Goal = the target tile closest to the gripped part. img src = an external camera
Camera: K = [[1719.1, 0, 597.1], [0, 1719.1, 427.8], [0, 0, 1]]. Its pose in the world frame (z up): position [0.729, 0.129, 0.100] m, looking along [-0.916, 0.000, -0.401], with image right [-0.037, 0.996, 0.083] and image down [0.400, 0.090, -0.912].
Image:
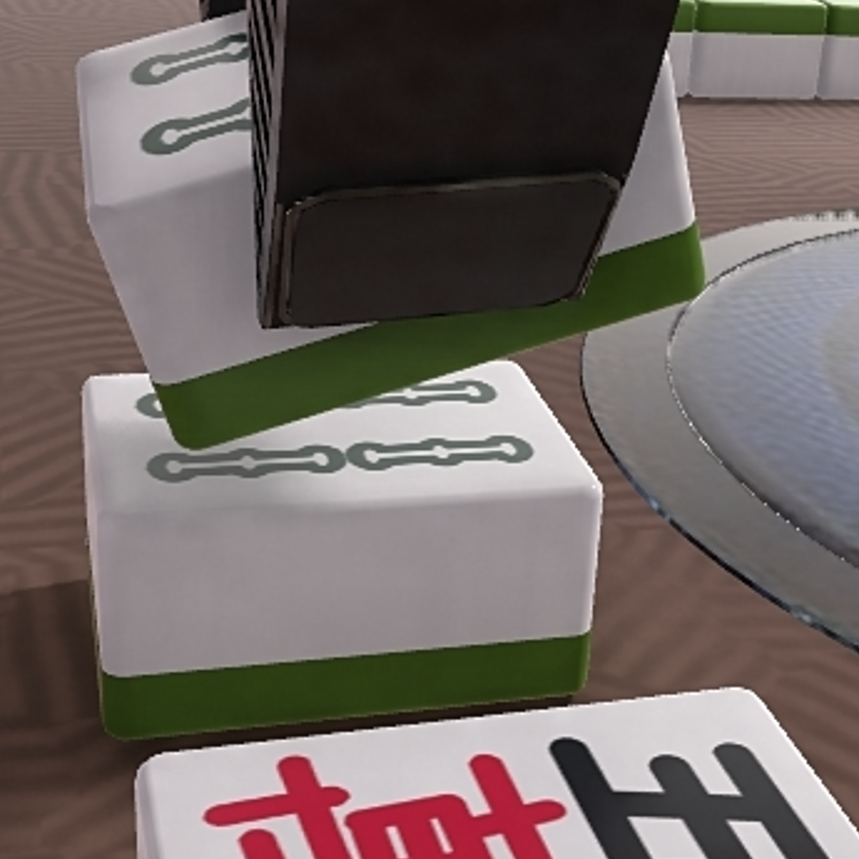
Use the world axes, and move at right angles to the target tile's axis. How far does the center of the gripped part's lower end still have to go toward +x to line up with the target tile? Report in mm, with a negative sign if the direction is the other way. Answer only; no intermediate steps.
-5.7
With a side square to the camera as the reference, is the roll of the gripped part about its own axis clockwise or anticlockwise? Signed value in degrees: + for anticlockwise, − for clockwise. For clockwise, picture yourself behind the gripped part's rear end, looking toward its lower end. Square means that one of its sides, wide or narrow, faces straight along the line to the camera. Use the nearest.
3
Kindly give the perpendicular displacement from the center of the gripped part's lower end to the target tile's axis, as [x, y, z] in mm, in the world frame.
[-5.7, -8.6, 0.0]
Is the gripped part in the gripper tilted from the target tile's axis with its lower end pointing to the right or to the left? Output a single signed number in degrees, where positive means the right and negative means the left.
16
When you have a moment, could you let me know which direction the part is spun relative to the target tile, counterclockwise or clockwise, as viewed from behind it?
Clockwise
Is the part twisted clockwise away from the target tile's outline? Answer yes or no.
Yes
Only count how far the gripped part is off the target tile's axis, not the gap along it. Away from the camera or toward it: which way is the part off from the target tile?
toward
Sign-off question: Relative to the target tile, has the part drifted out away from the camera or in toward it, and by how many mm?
In toward the camera, 6.9 mm
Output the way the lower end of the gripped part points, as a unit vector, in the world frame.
[-0.23, 0.24, -0.94]
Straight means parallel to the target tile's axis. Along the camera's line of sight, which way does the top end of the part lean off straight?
Toward the camera
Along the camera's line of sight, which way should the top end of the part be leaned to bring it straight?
Away from the camera
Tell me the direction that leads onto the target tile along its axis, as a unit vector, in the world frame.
[0.00, 0.00, -1.00]
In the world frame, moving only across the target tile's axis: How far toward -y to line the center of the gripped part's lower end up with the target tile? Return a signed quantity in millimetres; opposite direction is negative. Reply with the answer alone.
8.6
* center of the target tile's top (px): (334, 426)
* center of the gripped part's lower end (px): (415, 286)
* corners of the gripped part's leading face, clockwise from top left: (154, 274), (606, 141), (715, 300), (180, 464)
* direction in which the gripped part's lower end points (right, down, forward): [0.17, 0.79, 0.59]
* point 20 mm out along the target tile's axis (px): (338, 243)
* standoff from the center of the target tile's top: 18.3 mm
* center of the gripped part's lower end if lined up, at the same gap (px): (337, 259)
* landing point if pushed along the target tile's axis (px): (408, 456)
